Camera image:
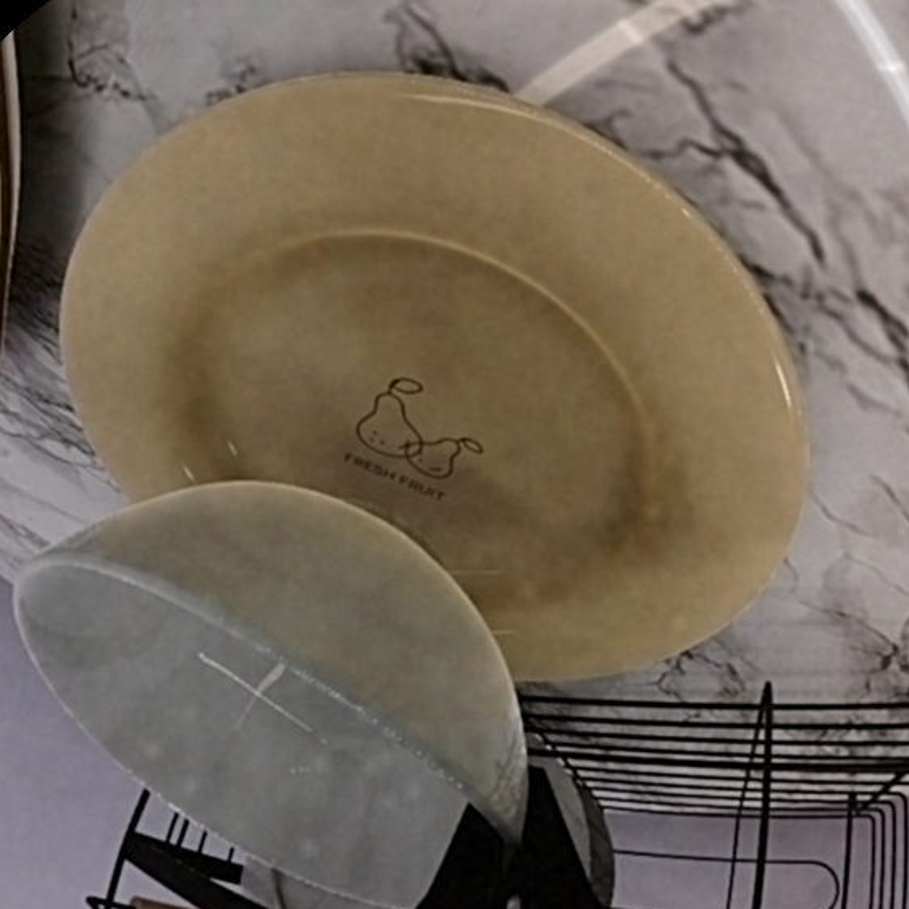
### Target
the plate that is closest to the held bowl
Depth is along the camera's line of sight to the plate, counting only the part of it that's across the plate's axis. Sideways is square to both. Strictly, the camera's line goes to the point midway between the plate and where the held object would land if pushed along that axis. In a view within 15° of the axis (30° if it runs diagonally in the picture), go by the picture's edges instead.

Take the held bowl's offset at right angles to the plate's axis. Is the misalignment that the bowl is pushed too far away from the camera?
Yes
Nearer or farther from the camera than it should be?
farther
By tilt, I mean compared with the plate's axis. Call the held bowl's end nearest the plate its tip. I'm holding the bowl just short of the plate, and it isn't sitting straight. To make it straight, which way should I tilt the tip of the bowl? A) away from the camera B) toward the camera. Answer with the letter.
B
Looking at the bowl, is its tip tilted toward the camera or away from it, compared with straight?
away
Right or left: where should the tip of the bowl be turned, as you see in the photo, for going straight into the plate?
left
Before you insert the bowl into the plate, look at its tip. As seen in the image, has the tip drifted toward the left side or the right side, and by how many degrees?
The right side, 9 degrees
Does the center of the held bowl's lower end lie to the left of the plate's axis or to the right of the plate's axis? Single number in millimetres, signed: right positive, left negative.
4.5
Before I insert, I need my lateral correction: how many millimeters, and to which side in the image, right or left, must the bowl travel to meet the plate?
4.5 mm, left
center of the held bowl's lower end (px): (364, 582)
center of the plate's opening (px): (376, 511)
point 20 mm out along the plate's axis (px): (347, 577)
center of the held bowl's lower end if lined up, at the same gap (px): (358, 551)
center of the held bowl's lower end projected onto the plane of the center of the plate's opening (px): (379, 545)
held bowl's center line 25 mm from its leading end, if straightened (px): (332, 668)
